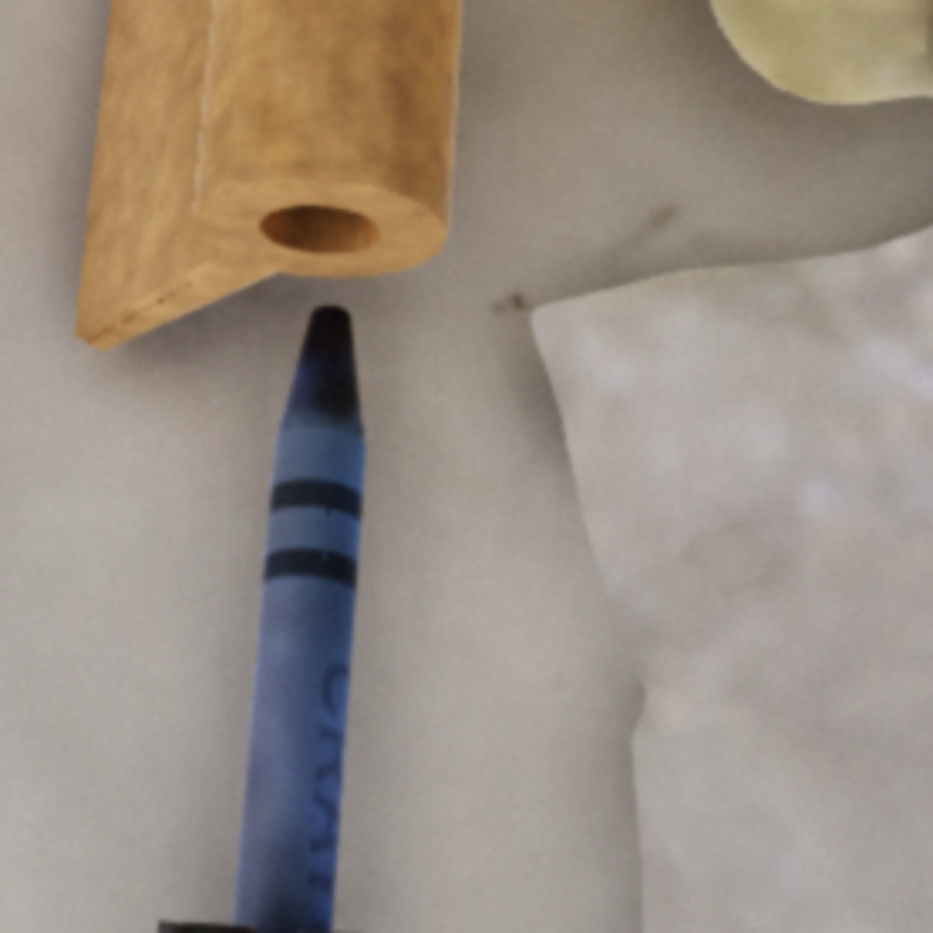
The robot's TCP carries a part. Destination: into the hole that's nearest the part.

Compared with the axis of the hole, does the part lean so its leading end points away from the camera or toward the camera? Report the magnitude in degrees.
Away, 4 deg
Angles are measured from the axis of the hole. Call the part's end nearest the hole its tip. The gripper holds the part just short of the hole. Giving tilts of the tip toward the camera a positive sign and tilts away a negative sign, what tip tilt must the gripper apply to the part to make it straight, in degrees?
+4°
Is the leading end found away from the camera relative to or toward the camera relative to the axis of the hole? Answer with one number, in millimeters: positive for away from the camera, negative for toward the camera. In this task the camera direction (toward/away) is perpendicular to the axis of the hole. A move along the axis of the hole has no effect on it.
+8.2
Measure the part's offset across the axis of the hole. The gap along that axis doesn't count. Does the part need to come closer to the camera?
Yes.
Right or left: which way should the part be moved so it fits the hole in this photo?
left
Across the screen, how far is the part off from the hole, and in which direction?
1.5 mm to the right
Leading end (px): (331, 311)
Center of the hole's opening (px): (320, 230)
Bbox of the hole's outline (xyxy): [259, 205, 380, 253]
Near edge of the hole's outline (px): (321, 205)
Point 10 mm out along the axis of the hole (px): (311, 341)
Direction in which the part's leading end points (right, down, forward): [0.09, -0.92, 0.39]
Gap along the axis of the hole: 4.0 mm
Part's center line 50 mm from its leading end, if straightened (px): (288, 895)
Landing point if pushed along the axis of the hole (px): (334, 268)
